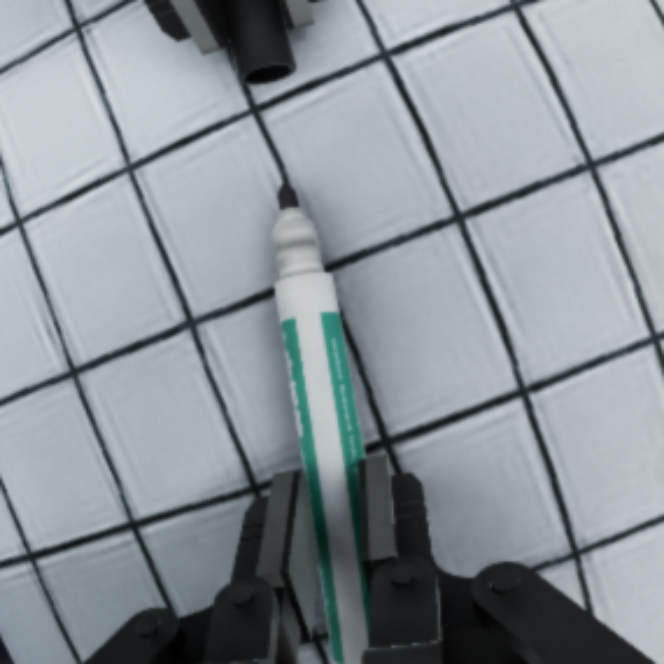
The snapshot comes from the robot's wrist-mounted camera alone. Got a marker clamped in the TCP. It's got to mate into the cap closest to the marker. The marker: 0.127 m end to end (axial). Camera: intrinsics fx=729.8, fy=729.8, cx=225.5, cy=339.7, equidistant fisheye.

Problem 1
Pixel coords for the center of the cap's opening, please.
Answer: [267, 74]
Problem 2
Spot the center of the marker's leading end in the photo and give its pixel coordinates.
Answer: [284, 182]
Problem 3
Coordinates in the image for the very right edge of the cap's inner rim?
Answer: [290, 69]
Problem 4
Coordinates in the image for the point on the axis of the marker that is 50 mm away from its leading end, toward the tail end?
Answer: [319, 374]
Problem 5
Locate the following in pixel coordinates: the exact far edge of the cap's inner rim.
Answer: [269, 81]
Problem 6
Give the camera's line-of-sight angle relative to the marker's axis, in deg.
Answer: 71°
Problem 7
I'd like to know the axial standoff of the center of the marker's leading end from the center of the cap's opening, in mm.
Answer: 28 mm
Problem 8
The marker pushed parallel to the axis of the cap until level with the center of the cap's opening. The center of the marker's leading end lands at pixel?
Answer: [261, 81]
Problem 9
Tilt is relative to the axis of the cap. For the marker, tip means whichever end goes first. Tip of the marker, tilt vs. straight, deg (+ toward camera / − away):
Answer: -8°
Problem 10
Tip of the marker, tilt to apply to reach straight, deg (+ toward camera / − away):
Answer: 8°
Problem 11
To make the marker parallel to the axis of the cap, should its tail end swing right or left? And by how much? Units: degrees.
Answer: right, 1°
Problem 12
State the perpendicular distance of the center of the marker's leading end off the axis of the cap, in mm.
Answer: 5 mm
